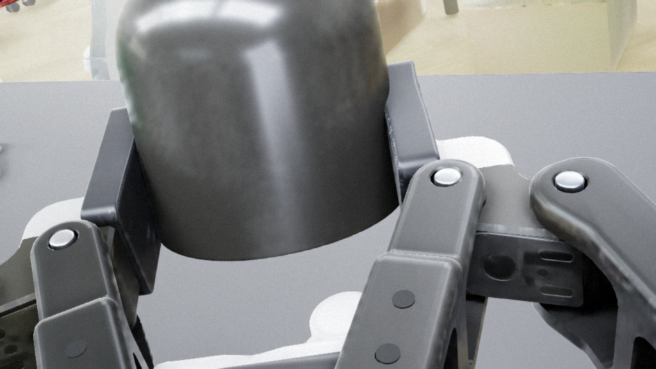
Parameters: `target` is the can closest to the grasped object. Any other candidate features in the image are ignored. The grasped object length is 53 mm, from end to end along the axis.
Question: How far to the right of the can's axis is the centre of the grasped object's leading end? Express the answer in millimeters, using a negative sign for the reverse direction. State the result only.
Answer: -4.7
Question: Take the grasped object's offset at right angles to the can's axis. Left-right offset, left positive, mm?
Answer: 4.7 mm
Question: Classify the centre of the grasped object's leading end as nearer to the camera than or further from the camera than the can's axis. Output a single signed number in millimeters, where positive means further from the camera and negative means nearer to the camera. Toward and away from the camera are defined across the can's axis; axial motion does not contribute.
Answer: 0.0
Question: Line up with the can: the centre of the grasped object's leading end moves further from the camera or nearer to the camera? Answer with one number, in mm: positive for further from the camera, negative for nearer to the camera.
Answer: 0.0
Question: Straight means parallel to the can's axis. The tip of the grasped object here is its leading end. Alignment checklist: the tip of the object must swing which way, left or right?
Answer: right
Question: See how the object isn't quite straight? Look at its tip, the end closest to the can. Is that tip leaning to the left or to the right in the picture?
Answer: Left
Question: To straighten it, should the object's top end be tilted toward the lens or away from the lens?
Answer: Toward the lens, 11 degrees.
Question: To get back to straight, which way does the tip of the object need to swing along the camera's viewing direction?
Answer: Away from the camera
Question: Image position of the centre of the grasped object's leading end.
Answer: [282, 205]
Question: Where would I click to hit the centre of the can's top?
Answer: [342, 313]
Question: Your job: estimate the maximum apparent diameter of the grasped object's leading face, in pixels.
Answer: 252
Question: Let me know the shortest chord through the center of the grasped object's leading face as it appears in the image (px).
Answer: 86
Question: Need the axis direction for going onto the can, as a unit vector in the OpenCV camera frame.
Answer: [0.26, 0.82, 0.51]
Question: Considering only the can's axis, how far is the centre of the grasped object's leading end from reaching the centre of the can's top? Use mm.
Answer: 33.1 mm
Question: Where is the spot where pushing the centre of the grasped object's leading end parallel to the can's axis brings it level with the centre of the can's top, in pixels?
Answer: [323, 320]
